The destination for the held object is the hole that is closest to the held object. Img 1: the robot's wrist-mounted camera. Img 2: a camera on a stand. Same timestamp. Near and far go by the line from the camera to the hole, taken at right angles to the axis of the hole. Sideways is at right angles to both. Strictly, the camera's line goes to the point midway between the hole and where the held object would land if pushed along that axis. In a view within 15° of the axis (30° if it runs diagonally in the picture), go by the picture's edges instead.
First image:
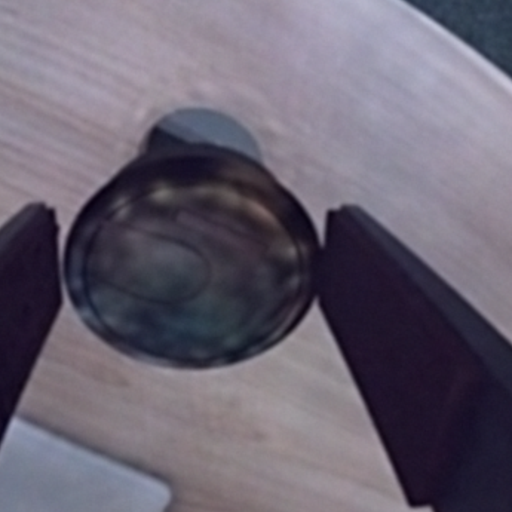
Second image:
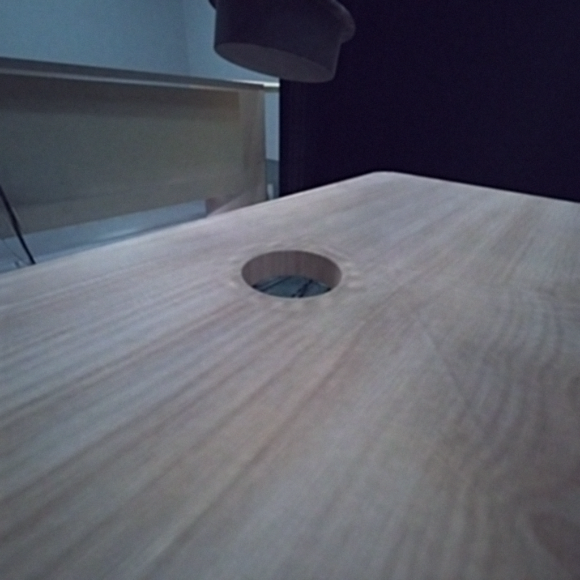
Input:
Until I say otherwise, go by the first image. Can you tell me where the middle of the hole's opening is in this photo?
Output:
[198, 171]
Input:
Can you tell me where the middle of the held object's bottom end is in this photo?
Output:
[193, 236]
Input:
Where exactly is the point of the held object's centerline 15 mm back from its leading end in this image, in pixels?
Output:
[194, 280]
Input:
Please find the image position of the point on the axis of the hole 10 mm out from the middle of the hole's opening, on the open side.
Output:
[194, 181]
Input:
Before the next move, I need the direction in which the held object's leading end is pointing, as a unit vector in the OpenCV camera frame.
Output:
[-0.02, -0.63, 0.77]
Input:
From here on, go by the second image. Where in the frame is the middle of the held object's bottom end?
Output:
[274, 65]
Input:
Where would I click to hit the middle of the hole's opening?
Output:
[292, 270]
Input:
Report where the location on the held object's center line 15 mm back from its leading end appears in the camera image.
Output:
[282, 11]
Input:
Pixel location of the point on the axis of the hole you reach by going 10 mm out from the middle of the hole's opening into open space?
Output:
[292, 249]
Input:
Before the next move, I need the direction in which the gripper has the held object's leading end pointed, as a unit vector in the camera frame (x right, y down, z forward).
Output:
[-0.18, 0.89, 0.41]
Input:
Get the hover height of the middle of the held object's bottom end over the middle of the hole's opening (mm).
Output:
75.0 mm
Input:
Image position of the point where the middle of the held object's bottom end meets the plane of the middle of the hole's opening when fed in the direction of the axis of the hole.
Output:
[274, 257]
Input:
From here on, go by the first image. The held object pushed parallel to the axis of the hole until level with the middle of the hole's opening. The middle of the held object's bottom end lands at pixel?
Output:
[227, 141]
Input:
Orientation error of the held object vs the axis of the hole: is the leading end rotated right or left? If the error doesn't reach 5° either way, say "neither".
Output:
Left
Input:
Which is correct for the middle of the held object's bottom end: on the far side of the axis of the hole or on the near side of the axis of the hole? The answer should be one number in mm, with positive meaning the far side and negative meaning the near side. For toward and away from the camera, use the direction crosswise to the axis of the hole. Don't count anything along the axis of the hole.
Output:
-13.9
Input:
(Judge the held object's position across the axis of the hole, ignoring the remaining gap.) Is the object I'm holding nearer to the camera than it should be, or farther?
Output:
It's nearer than it should be.
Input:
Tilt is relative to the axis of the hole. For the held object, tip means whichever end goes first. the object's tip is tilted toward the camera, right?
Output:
yes
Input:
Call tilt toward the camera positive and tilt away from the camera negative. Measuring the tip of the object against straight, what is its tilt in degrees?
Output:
+3°
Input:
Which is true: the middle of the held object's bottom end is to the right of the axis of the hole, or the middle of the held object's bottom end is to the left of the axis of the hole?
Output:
Right
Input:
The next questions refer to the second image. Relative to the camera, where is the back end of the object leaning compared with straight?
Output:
Away from the camera
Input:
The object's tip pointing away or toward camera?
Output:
toward
